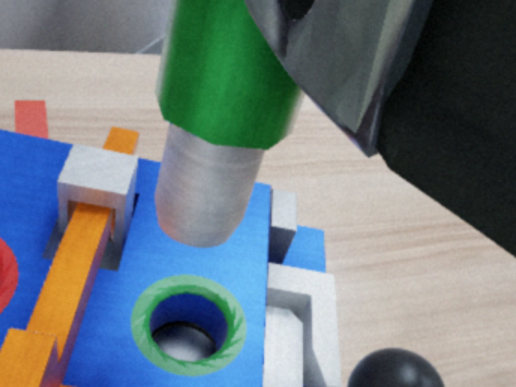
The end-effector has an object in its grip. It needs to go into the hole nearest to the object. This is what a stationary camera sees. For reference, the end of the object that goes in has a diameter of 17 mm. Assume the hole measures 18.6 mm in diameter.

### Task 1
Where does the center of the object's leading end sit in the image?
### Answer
(194, 224)
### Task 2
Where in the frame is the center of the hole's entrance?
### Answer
(190, 321)
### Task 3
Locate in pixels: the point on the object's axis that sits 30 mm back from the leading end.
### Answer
(232, 78)
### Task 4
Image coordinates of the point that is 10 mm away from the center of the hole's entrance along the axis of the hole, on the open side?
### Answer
(196, 297)
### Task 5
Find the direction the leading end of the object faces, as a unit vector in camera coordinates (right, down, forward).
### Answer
[-0.27, 0.79, 0.55]
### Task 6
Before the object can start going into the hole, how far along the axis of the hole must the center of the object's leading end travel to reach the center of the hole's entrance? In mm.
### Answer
32 mm
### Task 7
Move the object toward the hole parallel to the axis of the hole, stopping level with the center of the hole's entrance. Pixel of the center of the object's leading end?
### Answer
(174, 314)
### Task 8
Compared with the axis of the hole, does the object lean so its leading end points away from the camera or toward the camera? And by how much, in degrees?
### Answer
toward, 12 degrees
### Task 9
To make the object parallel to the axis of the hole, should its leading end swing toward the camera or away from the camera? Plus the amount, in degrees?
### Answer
away, 12 degrees
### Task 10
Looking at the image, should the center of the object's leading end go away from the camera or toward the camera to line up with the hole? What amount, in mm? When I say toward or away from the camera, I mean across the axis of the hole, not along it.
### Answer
toward, 1 mm
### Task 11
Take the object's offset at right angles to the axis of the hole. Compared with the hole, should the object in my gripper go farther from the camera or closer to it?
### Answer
It should go closer to the camera.
